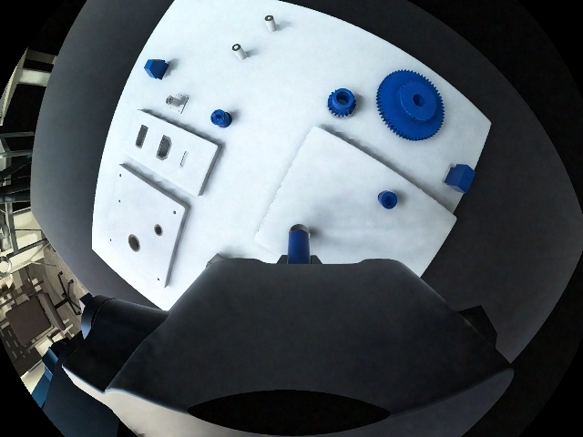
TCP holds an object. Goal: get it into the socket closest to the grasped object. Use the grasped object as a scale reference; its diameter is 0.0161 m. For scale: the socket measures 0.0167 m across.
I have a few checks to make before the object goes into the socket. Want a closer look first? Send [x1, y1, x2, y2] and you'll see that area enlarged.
[260, 190, 360, 290]
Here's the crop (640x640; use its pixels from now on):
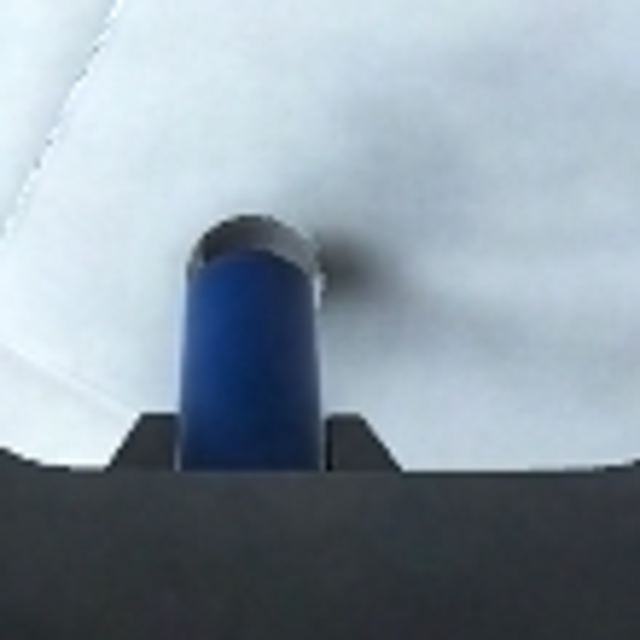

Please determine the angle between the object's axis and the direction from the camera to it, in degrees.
40

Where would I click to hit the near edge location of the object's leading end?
(267, 249)

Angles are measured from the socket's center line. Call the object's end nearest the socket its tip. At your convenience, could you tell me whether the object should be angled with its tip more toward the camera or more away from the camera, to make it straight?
Away

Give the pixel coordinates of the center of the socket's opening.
(253, 280)

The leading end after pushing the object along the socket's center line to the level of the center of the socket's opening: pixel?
(254, 282)

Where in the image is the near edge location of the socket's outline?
(269, 217)

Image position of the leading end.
(250, 300)

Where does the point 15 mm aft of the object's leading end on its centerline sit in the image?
(249, 385)

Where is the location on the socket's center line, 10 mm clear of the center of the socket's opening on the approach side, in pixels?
(246, 306)

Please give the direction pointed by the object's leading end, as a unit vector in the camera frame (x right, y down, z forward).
[0.03, -0.57, 0.82]
